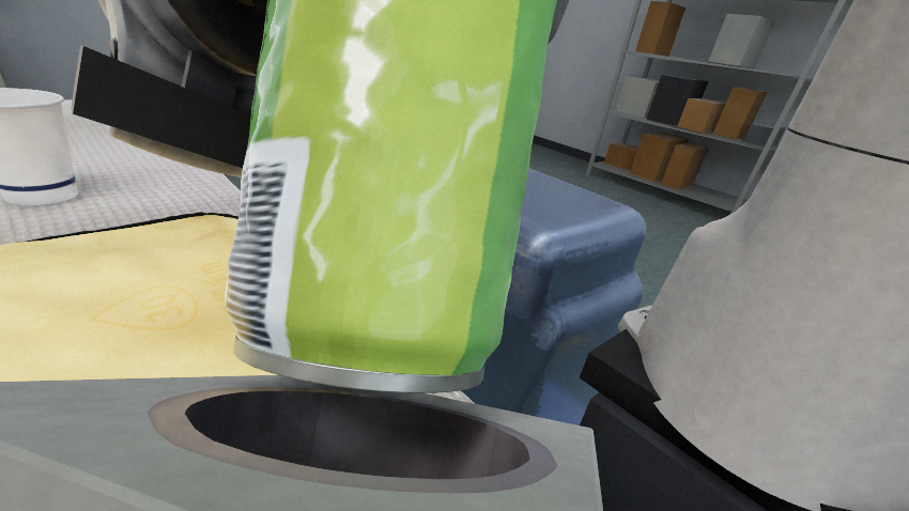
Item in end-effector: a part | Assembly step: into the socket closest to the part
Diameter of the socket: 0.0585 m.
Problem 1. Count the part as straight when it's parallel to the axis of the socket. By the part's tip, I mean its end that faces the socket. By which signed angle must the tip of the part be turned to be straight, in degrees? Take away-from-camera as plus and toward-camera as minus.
-7°

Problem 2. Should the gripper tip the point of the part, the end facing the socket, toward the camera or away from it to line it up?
Toward the camera

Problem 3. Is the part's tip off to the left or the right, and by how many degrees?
The right, 2°

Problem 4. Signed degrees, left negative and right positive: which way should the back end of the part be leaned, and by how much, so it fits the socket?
+2°

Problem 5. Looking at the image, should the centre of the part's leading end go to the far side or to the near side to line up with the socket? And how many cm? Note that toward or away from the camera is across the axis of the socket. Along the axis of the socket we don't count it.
Near side, 1.48 cm

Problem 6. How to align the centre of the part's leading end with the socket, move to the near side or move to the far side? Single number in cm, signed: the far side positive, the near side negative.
-1.48

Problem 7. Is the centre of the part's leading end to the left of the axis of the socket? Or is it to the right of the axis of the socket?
Left

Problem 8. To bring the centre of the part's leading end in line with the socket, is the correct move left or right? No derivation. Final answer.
Right

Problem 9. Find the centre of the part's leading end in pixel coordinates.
(366, 360)

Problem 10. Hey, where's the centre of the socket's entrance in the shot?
(372, 422)

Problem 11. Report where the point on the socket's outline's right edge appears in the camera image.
(521, 441)

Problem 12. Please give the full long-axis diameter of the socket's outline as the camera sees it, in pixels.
347 px

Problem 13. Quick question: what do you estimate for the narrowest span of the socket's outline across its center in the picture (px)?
77 px

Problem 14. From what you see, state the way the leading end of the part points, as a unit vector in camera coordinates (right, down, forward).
[-0.16, 0.99, 0.03]

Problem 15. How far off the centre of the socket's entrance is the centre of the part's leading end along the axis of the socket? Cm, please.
0.99 cm

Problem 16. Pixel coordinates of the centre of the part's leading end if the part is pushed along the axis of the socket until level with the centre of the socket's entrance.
(357, 405)
